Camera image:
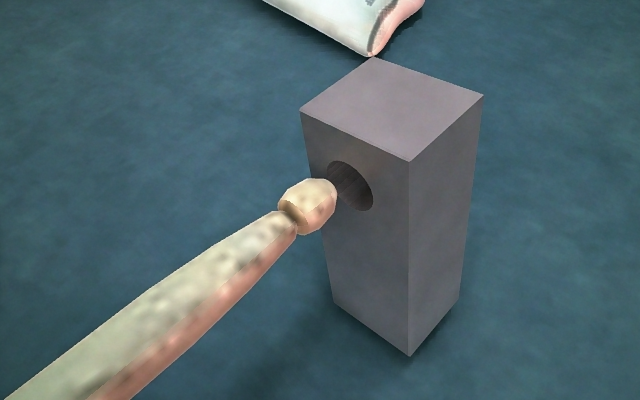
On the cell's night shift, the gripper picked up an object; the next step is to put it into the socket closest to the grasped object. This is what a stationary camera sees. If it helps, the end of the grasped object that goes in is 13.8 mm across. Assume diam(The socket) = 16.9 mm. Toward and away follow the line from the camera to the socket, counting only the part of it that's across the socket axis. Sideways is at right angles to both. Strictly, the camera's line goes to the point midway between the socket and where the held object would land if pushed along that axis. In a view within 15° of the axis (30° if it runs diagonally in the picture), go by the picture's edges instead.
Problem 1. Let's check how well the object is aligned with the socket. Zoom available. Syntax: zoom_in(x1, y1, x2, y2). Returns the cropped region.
zoom_in(200, 110, 450, 360)
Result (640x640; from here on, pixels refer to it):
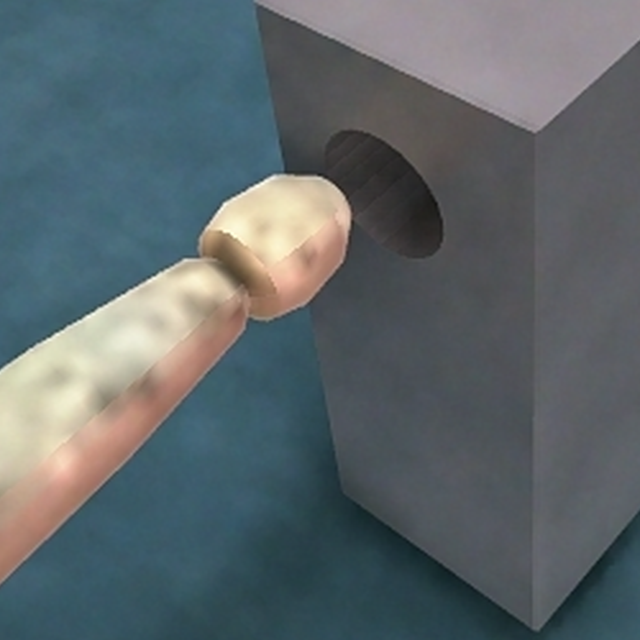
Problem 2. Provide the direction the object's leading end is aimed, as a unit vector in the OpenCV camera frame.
[0.66, -0.54, 0.51]
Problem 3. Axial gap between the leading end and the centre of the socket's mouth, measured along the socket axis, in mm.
1 mm
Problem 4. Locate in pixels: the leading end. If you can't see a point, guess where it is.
[337, 194]
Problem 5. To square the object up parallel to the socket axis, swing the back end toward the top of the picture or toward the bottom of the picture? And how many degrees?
down, 0.8°
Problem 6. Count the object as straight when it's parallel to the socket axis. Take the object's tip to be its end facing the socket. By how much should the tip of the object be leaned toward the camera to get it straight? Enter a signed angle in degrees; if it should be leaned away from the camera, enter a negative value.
3.7°
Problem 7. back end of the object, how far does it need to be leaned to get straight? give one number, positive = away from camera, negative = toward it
+3.7°
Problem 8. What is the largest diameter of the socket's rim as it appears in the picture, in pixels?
157 px
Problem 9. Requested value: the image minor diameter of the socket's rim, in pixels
80 px
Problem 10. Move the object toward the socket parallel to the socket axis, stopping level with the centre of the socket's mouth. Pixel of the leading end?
[345, 188]
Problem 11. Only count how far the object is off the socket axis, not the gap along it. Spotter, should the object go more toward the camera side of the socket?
Yes
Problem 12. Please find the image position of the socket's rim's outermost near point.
[415, 168]
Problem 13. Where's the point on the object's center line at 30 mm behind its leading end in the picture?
[141, 354]
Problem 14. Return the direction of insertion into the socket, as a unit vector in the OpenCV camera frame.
[0.68, -0.58, 0.46]
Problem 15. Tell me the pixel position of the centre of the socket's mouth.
[382, 195]
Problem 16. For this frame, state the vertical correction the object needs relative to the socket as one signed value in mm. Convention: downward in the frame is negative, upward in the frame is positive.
-3 mm
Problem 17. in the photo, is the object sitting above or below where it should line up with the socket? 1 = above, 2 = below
1
